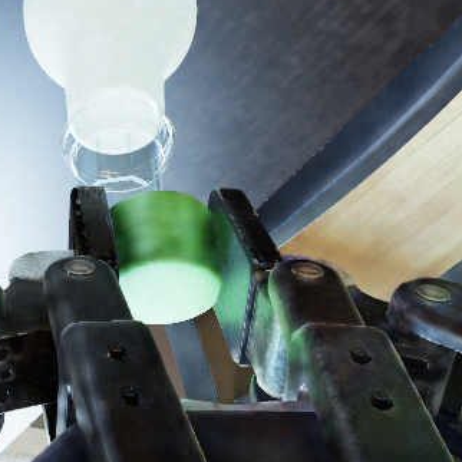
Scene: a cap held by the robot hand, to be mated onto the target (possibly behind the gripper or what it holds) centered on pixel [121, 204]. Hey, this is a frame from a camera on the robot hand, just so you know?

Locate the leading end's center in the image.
(155, 226)
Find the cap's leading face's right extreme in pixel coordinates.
(214, 221)
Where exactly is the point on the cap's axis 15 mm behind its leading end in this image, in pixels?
(161, 283)
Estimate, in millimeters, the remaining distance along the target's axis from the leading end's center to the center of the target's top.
10 mm
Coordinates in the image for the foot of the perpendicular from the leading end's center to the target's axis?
(123, 239)
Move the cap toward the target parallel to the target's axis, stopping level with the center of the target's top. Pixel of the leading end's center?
(152, 191)
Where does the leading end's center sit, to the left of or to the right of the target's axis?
Right
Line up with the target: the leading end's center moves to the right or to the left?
Left
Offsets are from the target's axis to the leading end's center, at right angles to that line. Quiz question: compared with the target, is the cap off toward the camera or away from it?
Toward it
